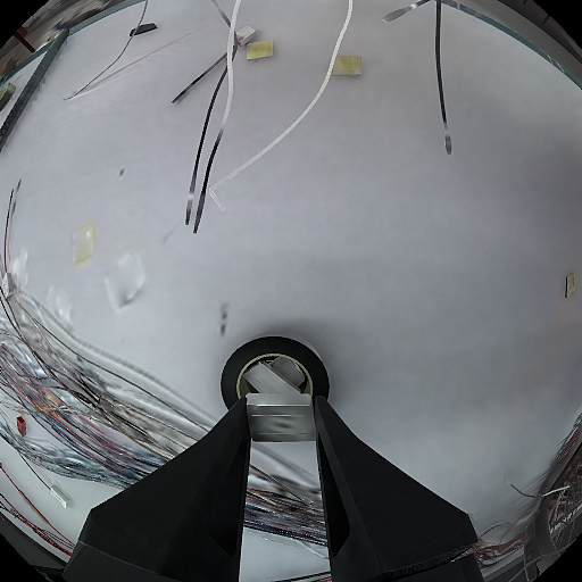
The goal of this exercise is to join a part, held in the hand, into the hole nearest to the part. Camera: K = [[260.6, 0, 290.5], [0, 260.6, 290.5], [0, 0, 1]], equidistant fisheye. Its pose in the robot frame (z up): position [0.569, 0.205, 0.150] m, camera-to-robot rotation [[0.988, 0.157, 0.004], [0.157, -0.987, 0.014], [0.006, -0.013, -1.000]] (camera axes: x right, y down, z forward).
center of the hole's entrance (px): [274, 390]
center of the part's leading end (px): [282, 411]
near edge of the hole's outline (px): [277, 355]
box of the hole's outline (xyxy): [239, 355, 310, 421]
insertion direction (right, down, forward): [-0.01, 0.01, 1.00]
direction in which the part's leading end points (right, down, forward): [-0.01, -0.21, 0.98]
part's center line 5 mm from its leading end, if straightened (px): [282, 417]
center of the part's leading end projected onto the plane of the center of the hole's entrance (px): [284, 390]

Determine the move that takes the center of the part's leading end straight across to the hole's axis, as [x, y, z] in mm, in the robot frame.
[-4.9, -0.9, 0.0]

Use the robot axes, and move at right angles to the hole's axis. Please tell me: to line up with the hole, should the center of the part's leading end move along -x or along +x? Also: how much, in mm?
-x, 4.9 mm

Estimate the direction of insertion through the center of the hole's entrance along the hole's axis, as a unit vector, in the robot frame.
[0.00, 0.00, -1.00]

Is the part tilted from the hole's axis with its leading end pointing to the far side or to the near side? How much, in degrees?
near side, 12.7°

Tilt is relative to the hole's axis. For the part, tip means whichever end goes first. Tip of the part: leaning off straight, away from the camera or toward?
Toward

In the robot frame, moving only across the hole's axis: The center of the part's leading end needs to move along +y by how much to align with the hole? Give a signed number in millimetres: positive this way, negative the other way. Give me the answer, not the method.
-0.9

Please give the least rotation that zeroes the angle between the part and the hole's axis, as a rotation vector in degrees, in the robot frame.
[-13, -2, 0]
